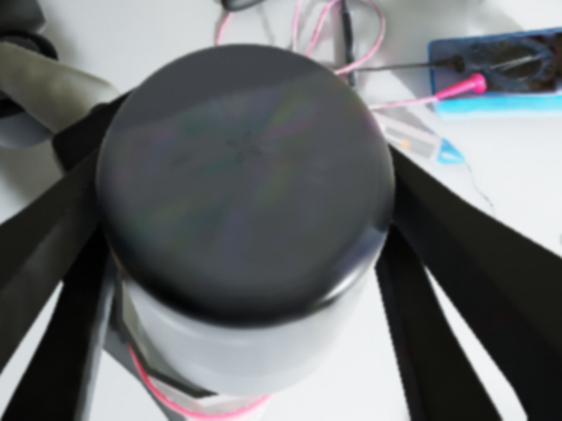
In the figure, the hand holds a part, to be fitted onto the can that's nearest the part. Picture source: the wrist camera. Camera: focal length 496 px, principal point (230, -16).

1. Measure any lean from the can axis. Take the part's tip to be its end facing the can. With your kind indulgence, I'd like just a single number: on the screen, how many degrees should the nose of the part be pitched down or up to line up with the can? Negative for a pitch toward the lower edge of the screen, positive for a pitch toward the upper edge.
+5°
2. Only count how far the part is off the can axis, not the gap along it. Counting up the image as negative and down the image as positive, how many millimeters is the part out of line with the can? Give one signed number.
-3 mm
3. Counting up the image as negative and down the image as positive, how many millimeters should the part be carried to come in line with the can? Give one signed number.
+3 mm
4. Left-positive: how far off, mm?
-8 mm
